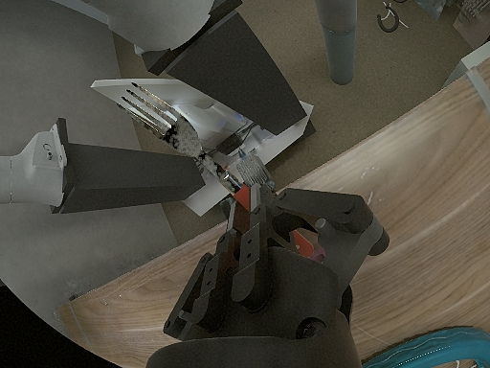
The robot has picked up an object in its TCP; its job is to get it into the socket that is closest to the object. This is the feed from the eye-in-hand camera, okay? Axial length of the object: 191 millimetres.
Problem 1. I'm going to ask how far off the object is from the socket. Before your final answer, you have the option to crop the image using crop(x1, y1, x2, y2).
crop(280, 200, 380, 300)
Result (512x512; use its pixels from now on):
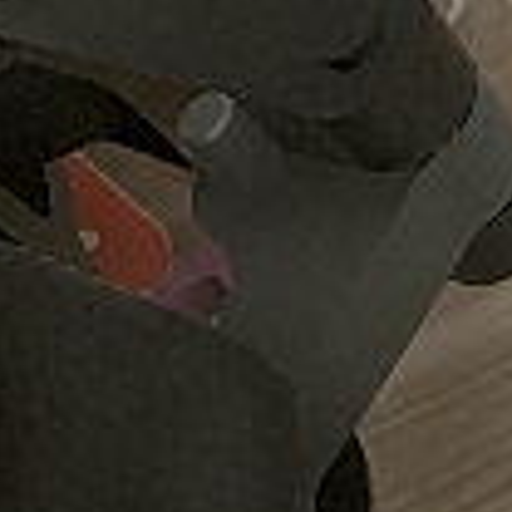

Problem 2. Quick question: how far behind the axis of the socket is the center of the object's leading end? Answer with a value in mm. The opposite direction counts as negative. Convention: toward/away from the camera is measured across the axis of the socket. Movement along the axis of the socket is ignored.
-1.5

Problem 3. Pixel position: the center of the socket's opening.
[182, 315]

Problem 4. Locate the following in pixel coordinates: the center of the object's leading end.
[147, 283]

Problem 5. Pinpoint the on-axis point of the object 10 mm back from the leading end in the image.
[112, 251]

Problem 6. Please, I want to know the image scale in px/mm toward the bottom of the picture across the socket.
5.7

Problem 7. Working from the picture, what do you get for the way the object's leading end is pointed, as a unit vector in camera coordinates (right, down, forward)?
[0.71, 0.67, 0.24]

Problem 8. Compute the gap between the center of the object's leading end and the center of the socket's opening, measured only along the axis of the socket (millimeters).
11.7

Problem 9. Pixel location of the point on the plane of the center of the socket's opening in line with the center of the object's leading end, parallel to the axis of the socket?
[185, 319]

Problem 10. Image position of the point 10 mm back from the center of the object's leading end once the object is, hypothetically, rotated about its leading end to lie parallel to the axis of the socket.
[112, 250]
